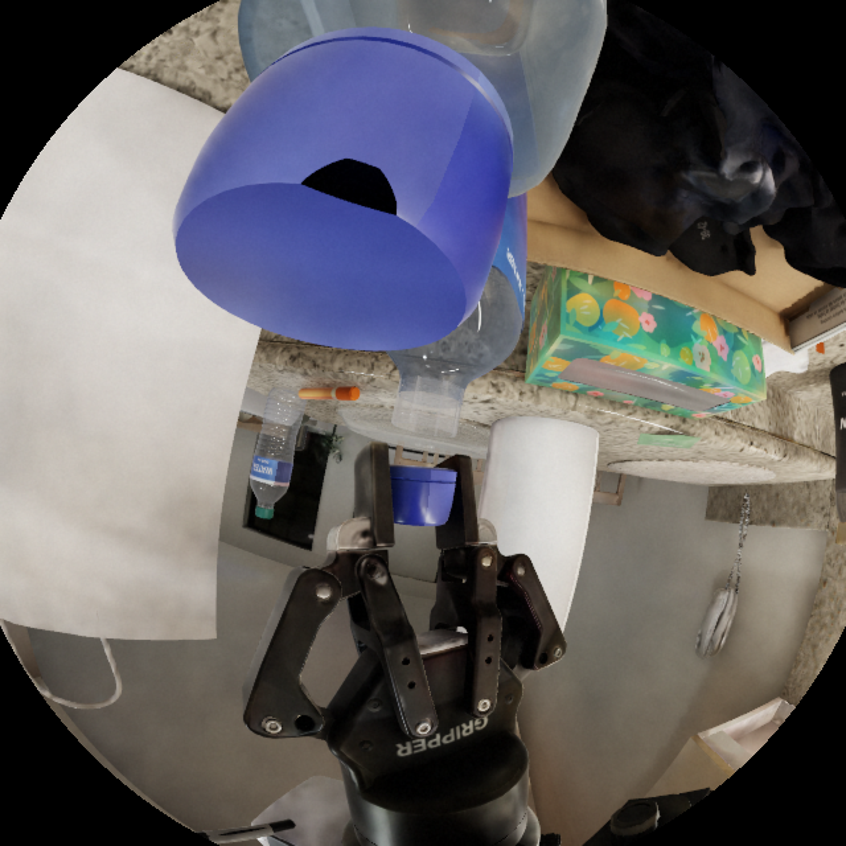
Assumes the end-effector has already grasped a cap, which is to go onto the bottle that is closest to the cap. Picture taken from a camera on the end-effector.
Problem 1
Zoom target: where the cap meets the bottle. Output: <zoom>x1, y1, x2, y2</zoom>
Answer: <zoom>350, 380, 520, 550</zoom>
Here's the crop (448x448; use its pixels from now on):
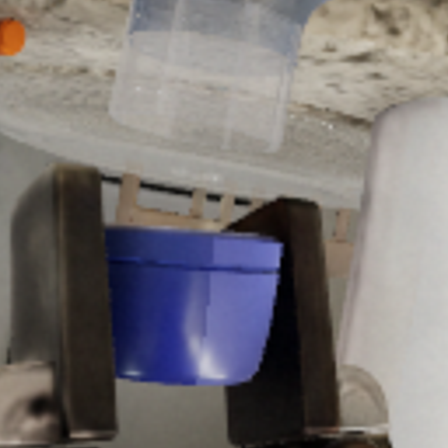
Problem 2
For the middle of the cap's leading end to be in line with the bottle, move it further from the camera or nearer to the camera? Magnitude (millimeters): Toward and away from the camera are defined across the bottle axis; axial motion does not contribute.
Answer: Hard to tell from this view: somewhere between 12 mm nearer and 4 mm further. I'd look again from closer, or from another side.
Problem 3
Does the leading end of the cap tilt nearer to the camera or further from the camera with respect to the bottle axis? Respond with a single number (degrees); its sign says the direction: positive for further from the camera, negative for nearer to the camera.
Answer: 1
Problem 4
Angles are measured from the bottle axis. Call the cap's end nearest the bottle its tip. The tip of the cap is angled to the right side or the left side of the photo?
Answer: It is angled to the left side.
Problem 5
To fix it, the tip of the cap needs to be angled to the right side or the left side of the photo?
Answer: It needs to be angled to the right side.
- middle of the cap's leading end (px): (176, 230)
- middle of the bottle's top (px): (195, 132)
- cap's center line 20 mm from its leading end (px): (167, 361)
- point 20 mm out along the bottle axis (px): (168, 269)
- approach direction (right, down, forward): [0.19, -0.97, 0.15]
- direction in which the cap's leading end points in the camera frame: [0.07, -0.98, 0.17]
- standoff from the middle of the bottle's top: 14 mm
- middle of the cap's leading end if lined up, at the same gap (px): (176, 229)
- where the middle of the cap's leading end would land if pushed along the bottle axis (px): (194, 139)
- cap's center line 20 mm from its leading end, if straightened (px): (151, 359)
